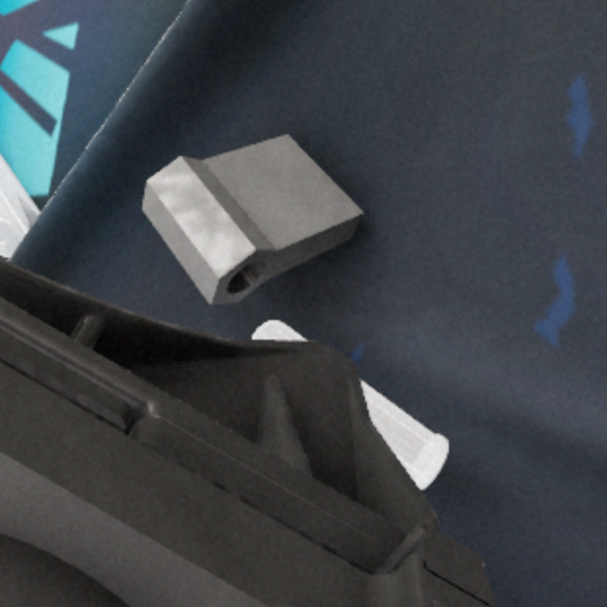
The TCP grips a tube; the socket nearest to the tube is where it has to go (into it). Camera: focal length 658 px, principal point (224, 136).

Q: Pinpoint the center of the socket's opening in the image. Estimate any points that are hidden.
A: (246, 277)
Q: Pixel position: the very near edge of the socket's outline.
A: (240, 269)
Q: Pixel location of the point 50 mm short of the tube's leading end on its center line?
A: (419, 454)
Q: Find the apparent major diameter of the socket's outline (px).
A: 47 px
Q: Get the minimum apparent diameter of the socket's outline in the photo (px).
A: 18 px
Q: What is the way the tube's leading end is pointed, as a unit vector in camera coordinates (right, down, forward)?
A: [-0.81, -0.54, 0.23]
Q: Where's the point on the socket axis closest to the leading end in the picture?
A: (275, 315)
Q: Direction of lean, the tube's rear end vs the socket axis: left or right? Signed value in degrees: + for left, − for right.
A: -17
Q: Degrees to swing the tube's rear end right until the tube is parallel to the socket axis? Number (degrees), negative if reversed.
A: -17
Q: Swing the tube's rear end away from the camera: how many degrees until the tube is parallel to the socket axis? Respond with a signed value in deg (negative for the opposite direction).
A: -17
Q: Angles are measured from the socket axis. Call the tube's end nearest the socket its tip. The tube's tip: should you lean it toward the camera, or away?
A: away
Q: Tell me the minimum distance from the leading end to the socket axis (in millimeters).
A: 7 mm
